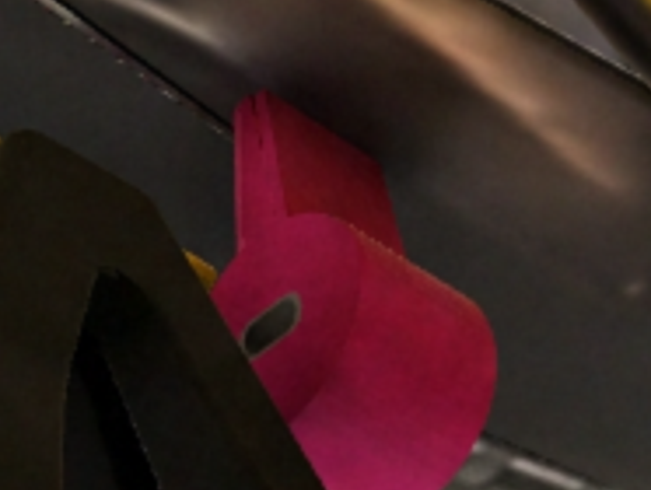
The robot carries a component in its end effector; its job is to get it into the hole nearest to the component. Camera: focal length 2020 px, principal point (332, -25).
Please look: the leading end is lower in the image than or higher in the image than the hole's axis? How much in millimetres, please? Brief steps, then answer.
Leading end at (198, 291), hole at (269, 327)
Gap along the axis ≈ 8.2 mm
Pushed straight in, it lands at (267, 330)
Its miss has a component of 3.9 px down in the image
Scale that way ≈ 11.68 px/mm
Offset = 3.9 / 11.68 = 0.3 mm
Answer: 0.3 mm lower
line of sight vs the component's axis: 60 deg
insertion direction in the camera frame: [0.70, 0.50, 0.52]
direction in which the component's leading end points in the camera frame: [0.71, 0.53, 0.47]
